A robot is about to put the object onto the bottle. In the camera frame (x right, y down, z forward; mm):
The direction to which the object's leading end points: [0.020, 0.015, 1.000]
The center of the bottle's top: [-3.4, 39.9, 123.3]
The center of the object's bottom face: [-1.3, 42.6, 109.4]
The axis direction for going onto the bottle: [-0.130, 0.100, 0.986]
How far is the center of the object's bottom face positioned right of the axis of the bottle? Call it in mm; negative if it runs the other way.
0

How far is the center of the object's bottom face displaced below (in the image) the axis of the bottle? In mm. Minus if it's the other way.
+4

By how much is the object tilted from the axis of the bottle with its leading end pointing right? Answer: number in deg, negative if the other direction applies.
+8.6

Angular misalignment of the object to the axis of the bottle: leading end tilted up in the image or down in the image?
Up
